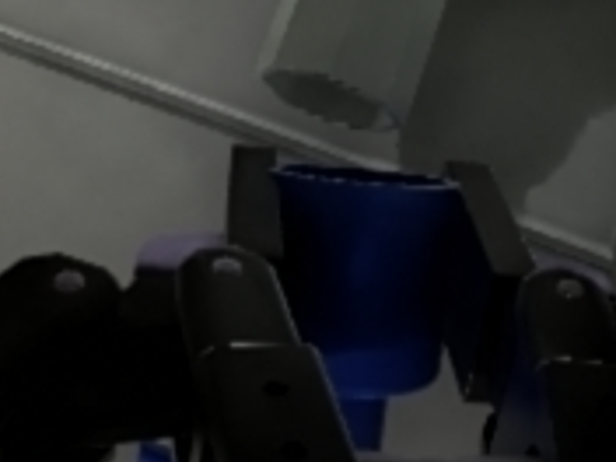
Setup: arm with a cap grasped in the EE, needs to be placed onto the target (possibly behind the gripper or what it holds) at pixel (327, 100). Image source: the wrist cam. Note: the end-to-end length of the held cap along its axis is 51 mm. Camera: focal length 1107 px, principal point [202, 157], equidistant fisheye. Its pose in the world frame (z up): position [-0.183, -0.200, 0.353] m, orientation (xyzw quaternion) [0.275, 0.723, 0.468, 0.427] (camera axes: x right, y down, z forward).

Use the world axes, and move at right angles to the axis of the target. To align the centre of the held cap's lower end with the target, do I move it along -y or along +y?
-y

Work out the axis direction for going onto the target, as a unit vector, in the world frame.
[0.00, 0.00, -1.00]

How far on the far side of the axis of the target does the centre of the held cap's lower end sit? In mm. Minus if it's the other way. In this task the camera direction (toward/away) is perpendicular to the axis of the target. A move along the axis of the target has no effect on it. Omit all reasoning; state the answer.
-2

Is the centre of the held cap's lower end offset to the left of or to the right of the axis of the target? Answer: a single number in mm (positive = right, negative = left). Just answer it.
9

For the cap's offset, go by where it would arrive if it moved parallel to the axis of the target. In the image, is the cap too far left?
No

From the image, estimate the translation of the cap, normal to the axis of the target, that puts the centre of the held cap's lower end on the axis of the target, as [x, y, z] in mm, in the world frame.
[7.1, -6.4, 0.0]

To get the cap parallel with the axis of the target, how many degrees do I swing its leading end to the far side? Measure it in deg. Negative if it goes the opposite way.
18

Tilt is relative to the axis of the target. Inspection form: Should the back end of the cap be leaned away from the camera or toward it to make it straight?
The back end should be leaned 18° toward the camera.

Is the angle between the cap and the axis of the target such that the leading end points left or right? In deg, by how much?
15° left

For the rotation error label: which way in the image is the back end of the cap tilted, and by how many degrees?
Right, 15°

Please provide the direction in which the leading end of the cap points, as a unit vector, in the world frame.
[-0.10, -0.38, -0.92]

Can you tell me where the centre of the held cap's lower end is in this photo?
[364, 174]

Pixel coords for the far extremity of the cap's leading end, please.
[356, 167]

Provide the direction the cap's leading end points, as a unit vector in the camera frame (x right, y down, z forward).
[0.07, -0.99, -0.07]

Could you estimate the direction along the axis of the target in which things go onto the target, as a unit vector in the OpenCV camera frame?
[0.36, -0.91, 0.20]

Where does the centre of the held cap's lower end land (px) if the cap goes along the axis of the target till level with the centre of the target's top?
[384, 116]
